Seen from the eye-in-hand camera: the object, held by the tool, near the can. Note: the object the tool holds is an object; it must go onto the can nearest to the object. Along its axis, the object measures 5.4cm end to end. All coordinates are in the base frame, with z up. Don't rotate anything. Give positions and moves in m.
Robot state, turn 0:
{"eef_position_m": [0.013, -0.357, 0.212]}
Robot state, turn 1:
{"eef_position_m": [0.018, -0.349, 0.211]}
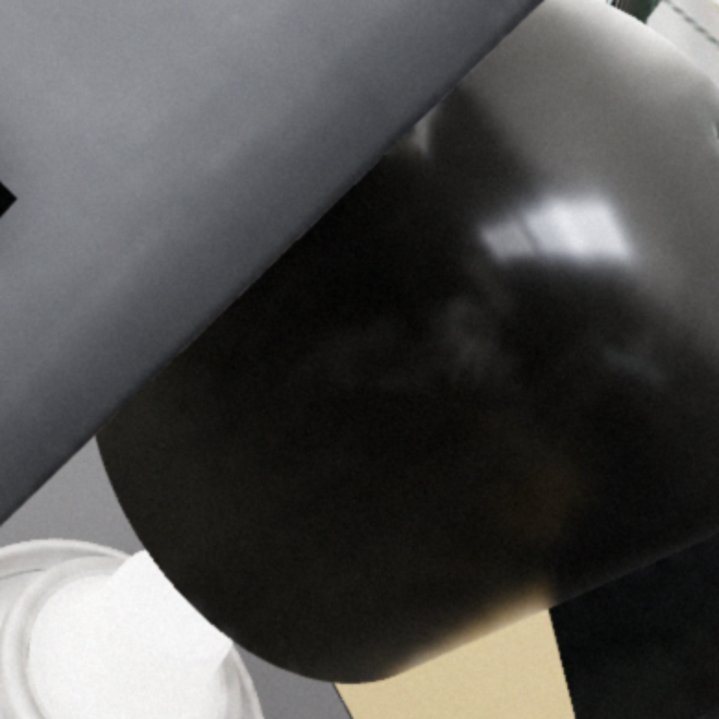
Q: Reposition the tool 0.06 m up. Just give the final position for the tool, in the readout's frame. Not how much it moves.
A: [0.018, -0.349, 0.271]
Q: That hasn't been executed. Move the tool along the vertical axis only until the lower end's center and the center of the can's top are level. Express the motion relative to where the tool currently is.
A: [0.000, 0.000, -0.030]
